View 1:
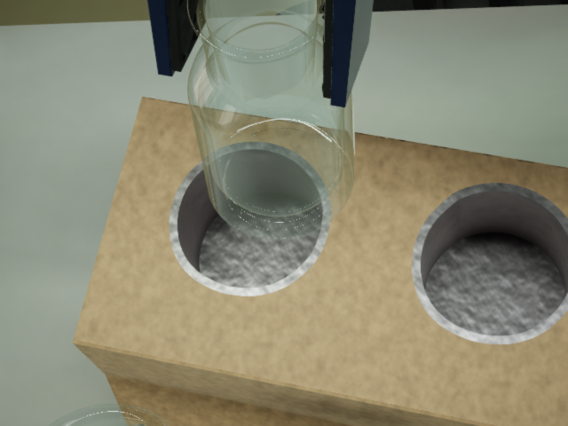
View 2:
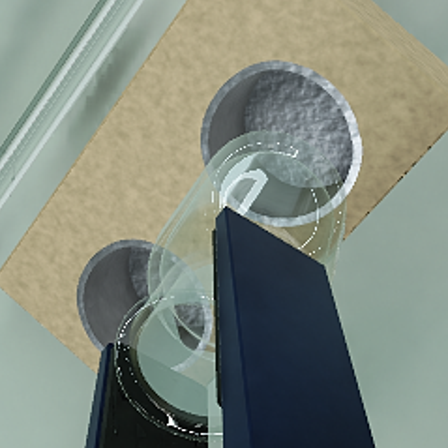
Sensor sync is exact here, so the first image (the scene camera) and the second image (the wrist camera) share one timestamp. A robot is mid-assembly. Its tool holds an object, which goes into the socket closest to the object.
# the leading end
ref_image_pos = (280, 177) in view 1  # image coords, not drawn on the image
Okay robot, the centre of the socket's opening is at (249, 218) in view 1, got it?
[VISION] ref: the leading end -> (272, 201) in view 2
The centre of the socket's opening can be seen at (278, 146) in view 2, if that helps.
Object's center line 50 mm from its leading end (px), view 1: (269, 86)
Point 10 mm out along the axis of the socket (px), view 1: (244, 207)
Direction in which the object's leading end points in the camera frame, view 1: [0.06, 0.46, 0.88]
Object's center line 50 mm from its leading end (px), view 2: (236, 279)
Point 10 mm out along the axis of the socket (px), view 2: (269, 152)
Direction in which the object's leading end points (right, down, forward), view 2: [0.22, -0.43, 0.88]
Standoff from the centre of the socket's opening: 13.6 mm
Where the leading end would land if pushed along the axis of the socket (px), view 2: (284, 189)
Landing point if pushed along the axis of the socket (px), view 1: (285, 193)
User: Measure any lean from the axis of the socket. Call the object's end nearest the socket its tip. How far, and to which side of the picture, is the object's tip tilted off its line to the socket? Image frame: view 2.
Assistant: 6° to the left
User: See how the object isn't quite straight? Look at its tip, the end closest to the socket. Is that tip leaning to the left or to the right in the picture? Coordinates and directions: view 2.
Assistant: Left
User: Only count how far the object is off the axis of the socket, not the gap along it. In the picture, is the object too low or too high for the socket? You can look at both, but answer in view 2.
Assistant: It's too low in the picture.
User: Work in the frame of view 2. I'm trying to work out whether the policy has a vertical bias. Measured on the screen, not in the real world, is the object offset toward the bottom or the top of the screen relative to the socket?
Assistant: Bottom
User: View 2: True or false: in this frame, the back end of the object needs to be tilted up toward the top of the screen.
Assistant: True
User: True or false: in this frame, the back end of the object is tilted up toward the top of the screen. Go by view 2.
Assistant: False
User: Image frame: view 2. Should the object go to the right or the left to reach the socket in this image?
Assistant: The left
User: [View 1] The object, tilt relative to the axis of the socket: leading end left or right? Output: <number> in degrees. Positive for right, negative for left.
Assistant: -6
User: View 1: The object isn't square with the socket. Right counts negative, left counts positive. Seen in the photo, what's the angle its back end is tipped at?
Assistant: -6°
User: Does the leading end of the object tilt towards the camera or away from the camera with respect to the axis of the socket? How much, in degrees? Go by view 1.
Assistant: Towards, 6°
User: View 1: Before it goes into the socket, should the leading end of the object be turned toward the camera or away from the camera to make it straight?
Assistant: away
